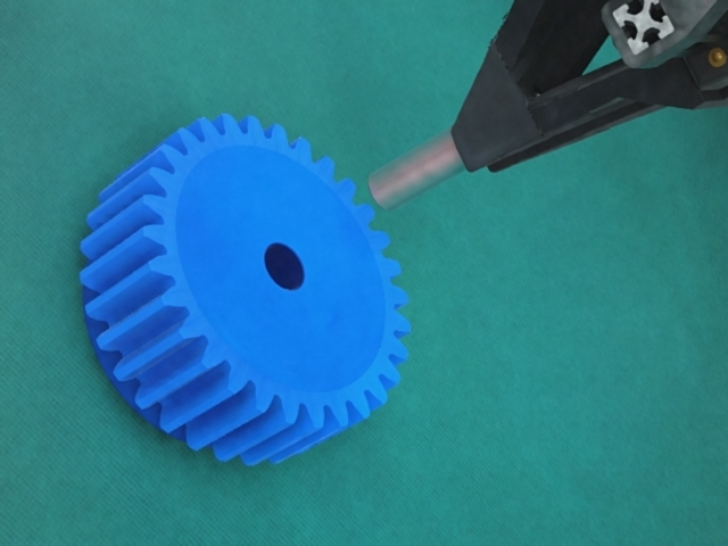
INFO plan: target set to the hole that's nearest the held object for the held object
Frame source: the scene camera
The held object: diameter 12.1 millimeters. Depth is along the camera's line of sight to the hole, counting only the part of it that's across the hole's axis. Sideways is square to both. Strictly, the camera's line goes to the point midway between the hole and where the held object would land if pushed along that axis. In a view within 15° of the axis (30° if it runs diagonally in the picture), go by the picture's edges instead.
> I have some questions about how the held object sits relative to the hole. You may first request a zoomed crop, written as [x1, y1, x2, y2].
[210, 110, 520, 420]
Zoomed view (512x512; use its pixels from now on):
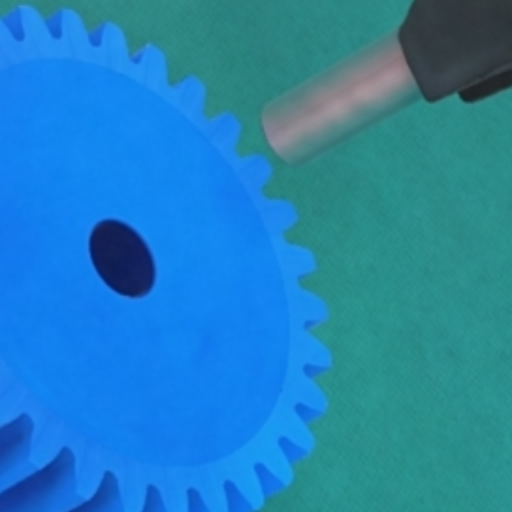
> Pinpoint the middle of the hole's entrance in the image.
(123, 258)
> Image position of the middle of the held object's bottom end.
(283, 136)
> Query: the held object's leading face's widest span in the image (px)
74 px
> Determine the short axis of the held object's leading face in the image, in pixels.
36 px
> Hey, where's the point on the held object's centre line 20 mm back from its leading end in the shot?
(377, 81)
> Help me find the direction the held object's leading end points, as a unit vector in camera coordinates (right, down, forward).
[-0.75, 0.42, 0.51]
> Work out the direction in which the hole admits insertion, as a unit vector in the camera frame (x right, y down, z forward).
[-0.66, 0.40, 0.64]
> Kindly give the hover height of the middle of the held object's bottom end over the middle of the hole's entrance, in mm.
42 mm
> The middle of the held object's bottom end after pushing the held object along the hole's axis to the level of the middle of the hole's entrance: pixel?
(122, 240)
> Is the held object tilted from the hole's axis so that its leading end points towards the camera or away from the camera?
towards
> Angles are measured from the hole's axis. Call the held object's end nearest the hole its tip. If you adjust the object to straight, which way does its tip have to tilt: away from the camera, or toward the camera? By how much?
Away from the camera, 9 degrees
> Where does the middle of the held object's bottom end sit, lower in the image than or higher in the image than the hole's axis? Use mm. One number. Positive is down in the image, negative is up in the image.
-3
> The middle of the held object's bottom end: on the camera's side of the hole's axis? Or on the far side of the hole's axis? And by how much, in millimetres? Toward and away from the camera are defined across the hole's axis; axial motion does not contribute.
far side, 2 mm
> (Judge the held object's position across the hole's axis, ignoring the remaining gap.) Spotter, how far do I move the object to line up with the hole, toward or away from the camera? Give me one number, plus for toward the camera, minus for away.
+2 mm
